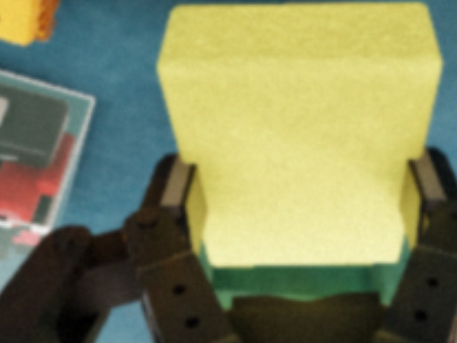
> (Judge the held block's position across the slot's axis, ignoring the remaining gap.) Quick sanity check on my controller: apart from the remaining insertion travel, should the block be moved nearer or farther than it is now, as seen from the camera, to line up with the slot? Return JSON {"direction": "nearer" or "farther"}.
{"direction": "farther"}

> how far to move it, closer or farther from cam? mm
farther, 3 mm

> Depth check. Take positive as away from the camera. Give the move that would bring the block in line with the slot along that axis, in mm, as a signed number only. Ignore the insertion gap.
+3

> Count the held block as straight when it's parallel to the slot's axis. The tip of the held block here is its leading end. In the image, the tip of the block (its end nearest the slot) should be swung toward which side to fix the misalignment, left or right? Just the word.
left

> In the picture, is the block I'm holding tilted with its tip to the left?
No
